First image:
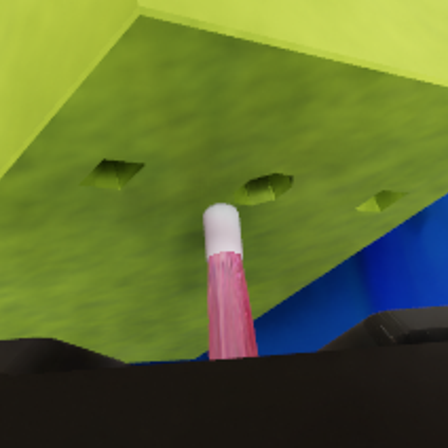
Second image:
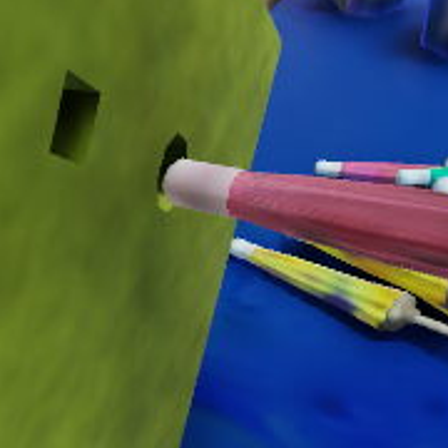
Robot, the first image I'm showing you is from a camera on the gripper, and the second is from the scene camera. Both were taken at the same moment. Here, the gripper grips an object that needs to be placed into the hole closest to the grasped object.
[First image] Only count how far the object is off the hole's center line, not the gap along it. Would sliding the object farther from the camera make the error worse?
No
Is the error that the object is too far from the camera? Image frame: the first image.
No
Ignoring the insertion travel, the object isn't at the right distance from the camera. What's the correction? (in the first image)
Move it farther from the camera.
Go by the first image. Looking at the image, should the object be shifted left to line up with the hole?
No
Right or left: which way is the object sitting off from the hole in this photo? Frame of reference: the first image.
left
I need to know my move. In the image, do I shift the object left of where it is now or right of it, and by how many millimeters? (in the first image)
Right of it, 6.8 mm
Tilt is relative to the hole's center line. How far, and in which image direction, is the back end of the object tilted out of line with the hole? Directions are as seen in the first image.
10° to the left
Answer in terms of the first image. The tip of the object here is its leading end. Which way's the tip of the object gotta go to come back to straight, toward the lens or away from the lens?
Toward
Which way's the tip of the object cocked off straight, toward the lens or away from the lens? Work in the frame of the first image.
Away
